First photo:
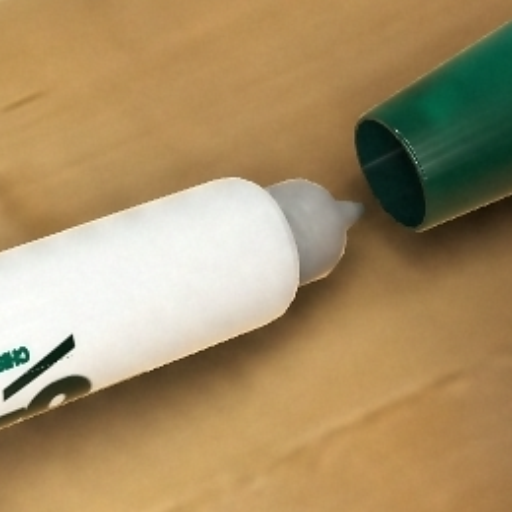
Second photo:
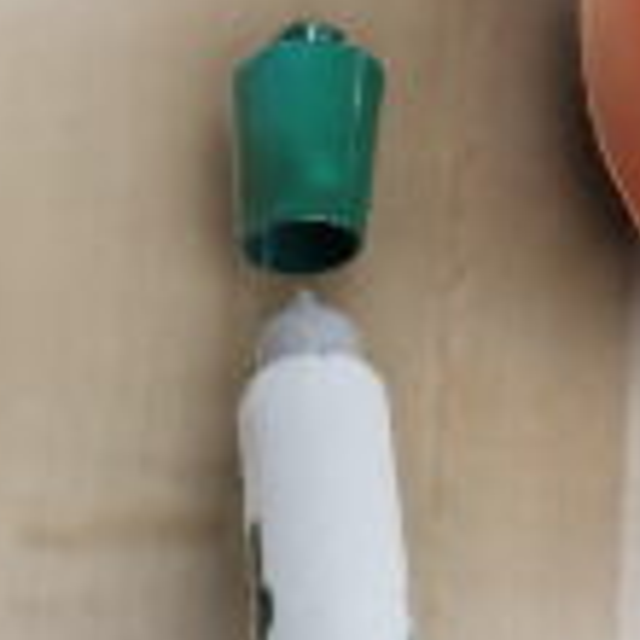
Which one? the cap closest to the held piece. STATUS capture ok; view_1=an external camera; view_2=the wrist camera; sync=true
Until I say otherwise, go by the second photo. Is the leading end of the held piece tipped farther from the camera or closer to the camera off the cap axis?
farther
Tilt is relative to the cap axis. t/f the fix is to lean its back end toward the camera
false
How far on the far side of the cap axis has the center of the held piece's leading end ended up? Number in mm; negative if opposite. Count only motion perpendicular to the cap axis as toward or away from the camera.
2.4
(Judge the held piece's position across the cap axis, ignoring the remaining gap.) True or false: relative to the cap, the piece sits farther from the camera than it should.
True
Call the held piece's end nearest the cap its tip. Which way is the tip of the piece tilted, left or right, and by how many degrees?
Left, 5 degrees
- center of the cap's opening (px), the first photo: [390, 173]
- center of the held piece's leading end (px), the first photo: [361, 208]
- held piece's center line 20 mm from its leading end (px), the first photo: [221, 259]
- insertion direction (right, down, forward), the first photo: [0.87, -0.46, 0.17]
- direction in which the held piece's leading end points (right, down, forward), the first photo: [0.86, -0.34, 0.39]
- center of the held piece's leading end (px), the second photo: [302, 291]
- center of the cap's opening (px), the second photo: [301, 247]
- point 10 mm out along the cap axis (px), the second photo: [299, 324]
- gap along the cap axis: 4.5 mm
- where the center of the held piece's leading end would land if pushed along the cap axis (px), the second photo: [303, 256]
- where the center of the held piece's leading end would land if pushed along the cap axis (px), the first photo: [393, 191]
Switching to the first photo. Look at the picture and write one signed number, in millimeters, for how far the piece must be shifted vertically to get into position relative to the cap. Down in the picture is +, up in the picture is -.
-2.0 mm
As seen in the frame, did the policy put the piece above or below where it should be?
Below
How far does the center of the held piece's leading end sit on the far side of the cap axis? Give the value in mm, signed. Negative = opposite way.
1.4
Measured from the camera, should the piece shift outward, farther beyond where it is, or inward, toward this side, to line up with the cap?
Inward
